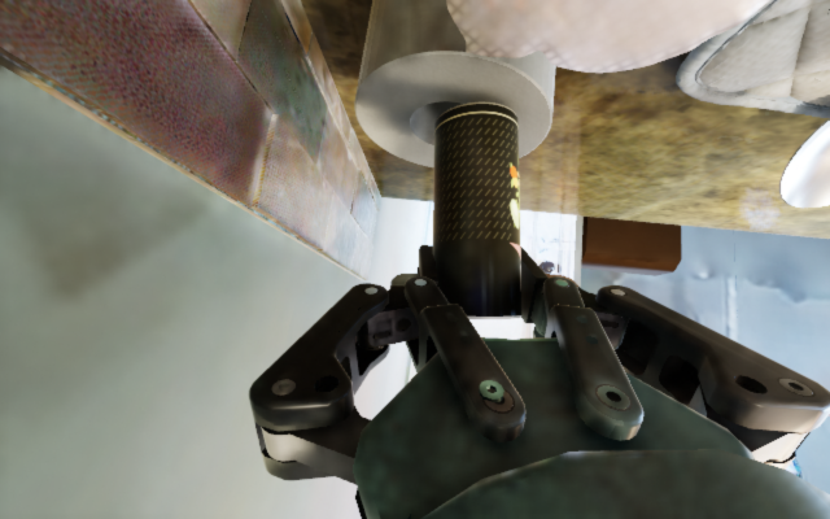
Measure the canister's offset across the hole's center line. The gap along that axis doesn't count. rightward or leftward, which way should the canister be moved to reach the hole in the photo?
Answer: leftward
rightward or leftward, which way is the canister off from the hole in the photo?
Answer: rightward
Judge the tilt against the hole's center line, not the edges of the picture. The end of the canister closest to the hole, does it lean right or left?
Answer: It leans left.
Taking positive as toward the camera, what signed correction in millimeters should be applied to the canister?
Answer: -8.9 mm
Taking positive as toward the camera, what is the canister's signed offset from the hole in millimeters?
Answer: +8.9 mm
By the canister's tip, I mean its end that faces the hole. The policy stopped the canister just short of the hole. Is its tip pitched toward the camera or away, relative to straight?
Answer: Its tip is pitched toward the camera.
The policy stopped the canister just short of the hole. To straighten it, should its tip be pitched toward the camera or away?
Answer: Its tip should be pitched away from the camera.
